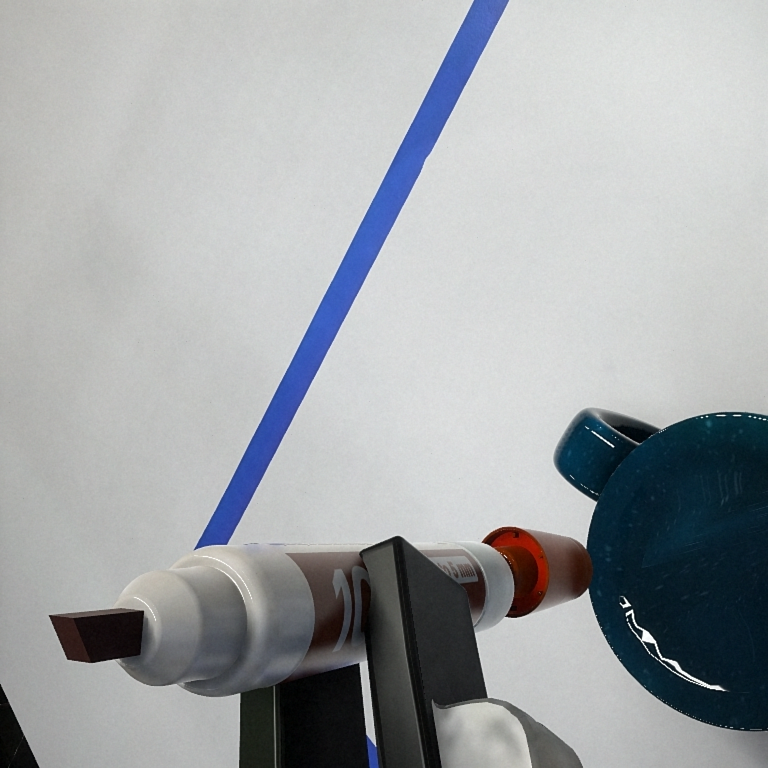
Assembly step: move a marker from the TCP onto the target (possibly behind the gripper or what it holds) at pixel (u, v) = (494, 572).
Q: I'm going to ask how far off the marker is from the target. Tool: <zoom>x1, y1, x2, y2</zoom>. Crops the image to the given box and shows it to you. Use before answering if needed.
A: <zoom>380, 490, 540, 650</zoom>
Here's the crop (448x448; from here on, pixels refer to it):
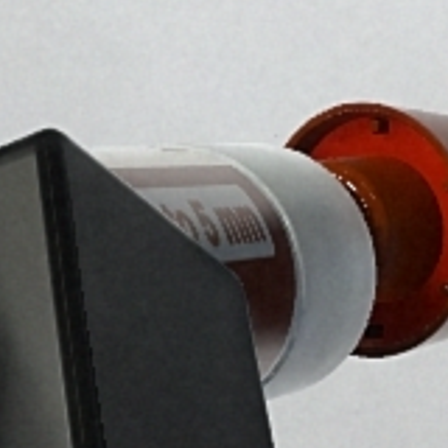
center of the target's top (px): (321, 231)
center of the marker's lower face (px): (258, 269)
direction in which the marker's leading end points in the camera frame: [0.42, 0.15, 0.89]
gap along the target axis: 4.0 mm
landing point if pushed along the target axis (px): (289, 266)
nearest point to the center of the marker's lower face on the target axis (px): (289, 233)

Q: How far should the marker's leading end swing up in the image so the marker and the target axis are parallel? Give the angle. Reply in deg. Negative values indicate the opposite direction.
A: -1

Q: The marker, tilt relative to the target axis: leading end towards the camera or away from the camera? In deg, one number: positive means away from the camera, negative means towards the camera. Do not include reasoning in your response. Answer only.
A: 17

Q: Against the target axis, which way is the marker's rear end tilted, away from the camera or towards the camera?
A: towards

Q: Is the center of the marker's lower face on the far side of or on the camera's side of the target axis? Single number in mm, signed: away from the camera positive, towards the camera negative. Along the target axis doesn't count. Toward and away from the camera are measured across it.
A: 3.1

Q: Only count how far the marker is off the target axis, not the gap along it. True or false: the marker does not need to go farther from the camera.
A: True
